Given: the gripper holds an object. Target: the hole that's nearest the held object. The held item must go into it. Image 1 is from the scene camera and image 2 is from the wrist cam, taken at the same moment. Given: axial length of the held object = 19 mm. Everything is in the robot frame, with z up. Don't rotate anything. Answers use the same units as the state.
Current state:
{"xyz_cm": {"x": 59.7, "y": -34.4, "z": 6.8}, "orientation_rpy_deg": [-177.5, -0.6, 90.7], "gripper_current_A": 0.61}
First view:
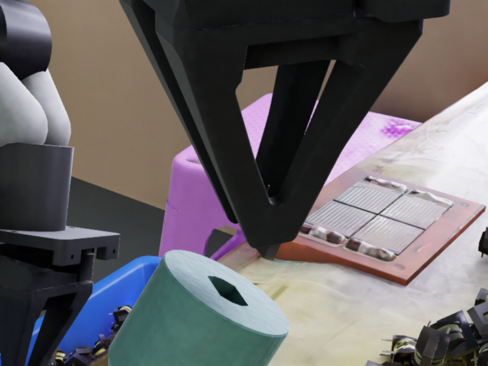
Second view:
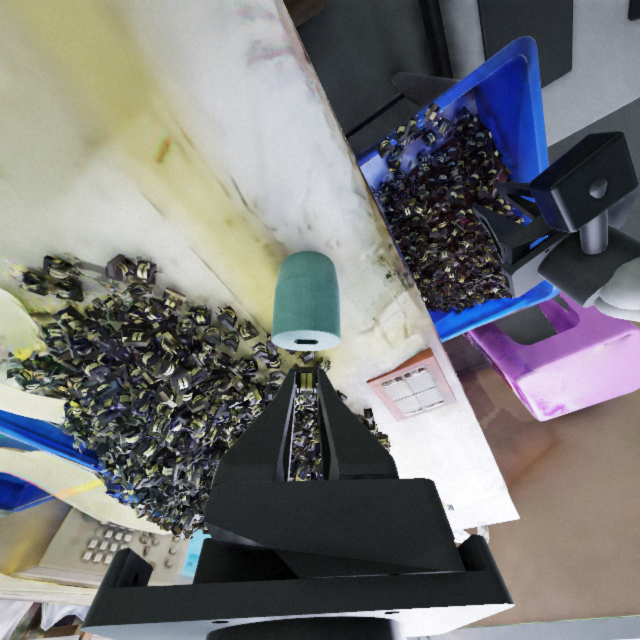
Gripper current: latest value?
0.61 A
